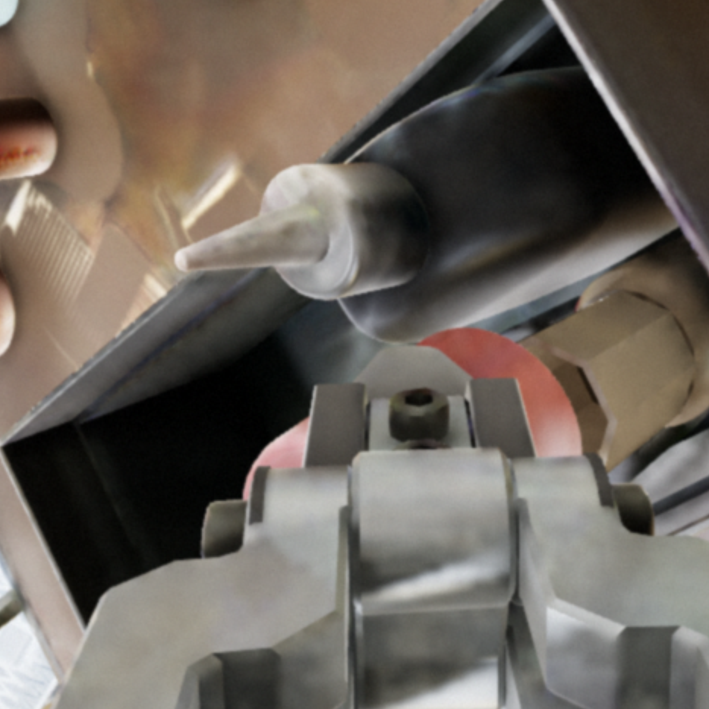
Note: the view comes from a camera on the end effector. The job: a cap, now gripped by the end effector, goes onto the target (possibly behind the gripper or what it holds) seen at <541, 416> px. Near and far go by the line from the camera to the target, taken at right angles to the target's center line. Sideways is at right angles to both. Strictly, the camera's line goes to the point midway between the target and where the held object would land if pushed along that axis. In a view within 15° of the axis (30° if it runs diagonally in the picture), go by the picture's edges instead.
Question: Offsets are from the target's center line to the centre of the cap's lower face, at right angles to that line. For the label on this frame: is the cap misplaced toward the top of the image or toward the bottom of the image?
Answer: Top
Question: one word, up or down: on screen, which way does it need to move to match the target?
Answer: down
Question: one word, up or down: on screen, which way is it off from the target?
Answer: up
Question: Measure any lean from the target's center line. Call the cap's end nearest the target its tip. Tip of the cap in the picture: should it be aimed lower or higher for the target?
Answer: lower
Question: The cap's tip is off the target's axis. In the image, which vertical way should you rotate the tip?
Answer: Down
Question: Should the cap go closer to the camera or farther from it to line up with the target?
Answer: Farther
